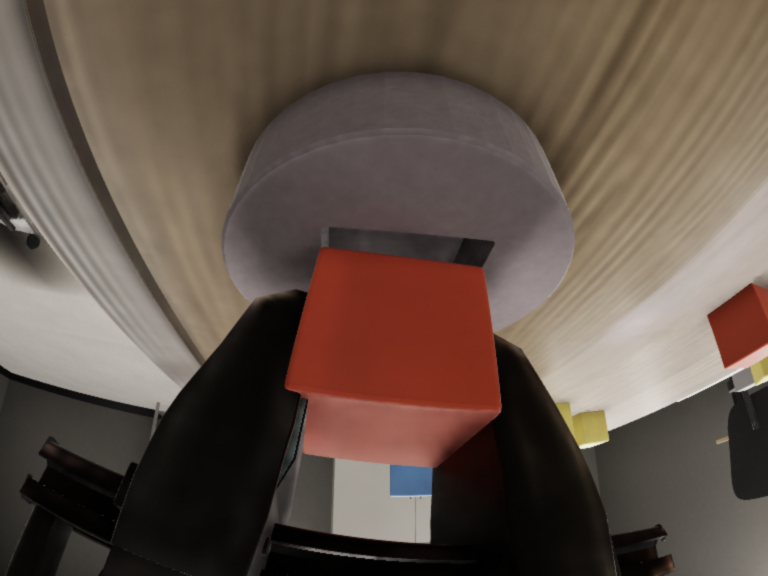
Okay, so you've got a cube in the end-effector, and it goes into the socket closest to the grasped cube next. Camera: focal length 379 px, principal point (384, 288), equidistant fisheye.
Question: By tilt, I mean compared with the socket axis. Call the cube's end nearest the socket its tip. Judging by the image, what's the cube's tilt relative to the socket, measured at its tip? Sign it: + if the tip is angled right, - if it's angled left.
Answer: 3°
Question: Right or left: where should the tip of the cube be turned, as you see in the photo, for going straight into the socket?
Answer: left
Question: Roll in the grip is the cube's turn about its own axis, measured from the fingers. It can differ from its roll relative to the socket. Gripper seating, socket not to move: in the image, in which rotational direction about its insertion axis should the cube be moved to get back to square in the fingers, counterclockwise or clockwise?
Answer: Clockwise
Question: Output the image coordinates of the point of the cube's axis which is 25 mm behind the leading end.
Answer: (385, 423)
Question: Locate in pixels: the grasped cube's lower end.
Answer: (393, 307)
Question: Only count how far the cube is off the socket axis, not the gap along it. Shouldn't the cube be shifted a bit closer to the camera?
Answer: Yes
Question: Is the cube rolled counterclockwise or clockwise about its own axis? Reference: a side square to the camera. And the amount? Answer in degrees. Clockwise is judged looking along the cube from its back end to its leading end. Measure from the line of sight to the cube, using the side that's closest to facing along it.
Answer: clockwise, 4°
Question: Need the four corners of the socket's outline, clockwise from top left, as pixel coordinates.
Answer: (320, 226), (496, 241), (452, 320), (324, 313)
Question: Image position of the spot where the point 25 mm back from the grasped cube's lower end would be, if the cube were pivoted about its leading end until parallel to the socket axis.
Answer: (394, 431)
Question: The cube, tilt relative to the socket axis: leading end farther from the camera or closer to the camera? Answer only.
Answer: farther
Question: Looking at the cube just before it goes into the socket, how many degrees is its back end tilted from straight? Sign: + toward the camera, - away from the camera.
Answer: +10°
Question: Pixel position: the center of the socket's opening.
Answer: (398, 281)
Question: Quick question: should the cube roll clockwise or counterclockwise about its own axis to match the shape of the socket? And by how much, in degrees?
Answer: clockwise, 1°
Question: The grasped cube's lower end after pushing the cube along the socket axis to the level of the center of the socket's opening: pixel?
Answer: (393, 285)
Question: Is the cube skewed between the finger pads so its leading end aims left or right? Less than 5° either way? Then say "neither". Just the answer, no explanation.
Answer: neither
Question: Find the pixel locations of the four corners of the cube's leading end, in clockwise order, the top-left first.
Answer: (320, 244), (484, 265), (448, 353), (323, 338)
